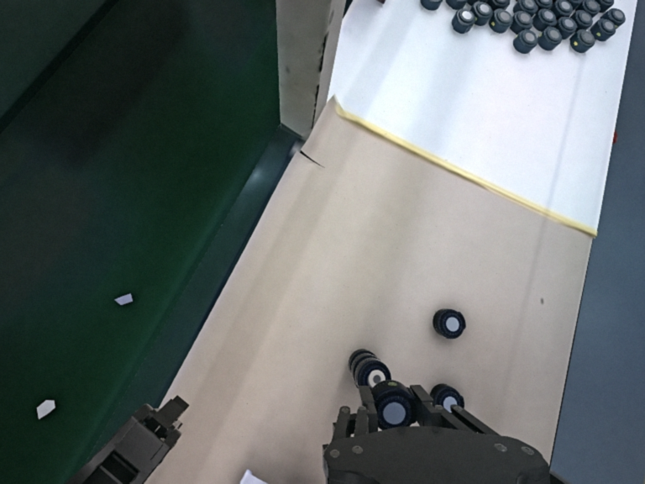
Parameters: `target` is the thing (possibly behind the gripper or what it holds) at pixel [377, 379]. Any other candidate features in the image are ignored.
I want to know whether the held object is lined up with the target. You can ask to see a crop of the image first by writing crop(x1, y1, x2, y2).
crop(320, 340, 420, 440)
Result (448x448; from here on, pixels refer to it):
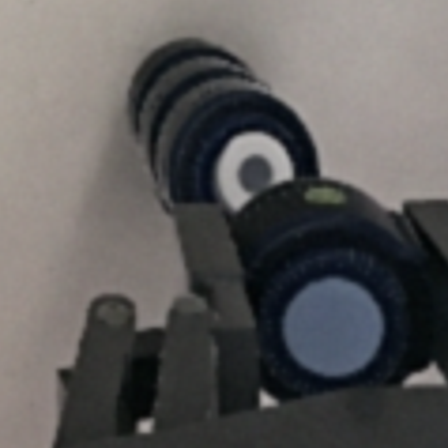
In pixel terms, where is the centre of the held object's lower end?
[317, 270]
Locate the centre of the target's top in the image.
[256, 176]
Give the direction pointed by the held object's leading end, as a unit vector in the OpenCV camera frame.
[0.01, -0.03, 1.00]
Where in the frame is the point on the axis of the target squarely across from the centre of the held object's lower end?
[336, 259]
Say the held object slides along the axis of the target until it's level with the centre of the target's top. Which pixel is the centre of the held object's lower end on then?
[240, 184]
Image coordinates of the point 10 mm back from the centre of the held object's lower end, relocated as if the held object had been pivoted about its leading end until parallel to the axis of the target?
[344, 300]
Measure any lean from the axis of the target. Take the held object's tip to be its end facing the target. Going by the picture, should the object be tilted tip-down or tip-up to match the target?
tip-down
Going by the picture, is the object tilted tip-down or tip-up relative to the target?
tip-up
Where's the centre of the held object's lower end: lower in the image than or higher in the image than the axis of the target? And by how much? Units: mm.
Lower, 1.4 mm
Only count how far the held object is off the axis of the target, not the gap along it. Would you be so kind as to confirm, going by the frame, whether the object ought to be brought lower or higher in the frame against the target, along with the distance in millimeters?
Higher, 1.4 mm
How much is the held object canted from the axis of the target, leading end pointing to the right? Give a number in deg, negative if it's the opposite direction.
7.3
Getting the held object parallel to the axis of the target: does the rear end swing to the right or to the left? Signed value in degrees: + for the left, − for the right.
-7.3
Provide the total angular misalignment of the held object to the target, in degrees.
14.6°
